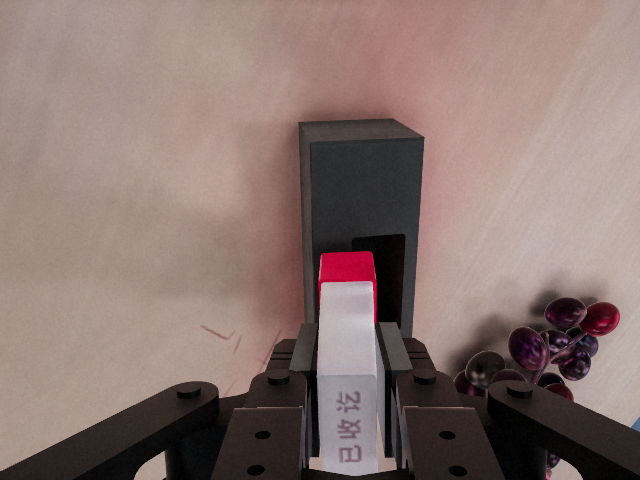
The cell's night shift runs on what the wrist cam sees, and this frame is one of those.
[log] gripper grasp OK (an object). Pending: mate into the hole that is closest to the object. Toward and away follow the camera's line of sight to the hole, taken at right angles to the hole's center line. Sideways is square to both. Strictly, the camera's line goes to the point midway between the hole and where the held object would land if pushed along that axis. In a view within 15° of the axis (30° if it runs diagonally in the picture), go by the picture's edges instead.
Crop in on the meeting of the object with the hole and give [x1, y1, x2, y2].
[200, 150, 490, 440]
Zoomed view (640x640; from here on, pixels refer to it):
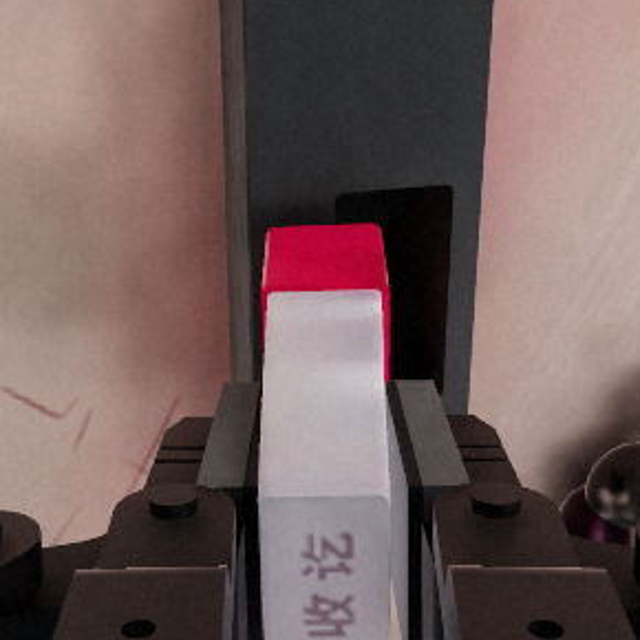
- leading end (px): (325, 334)
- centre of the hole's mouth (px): (391, 299)
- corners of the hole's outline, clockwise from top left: (334, 192), (454, 184), (442, 398), (332, 407)
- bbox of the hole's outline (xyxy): [332, 184, 454, 407]
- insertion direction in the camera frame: [-0.13, -0.37, 0.92]
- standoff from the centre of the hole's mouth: 0.009 m
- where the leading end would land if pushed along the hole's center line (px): (316, 308)
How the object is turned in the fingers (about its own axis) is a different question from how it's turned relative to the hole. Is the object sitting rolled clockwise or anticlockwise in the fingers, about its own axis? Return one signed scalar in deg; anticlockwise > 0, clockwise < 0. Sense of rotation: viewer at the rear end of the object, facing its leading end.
1
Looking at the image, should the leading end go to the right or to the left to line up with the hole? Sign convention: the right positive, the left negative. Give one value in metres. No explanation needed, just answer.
0.012
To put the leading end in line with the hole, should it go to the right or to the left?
right
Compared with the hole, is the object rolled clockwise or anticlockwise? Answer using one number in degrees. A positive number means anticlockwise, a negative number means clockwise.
1
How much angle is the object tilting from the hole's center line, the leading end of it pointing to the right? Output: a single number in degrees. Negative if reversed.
9
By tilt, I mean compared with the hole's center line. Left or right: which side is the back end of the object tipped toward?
Left
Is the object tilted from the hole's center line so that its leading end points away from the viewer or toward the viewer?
away
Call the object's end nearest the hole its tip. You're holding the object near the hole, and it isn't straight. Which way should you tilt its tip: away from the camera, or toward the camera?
toward
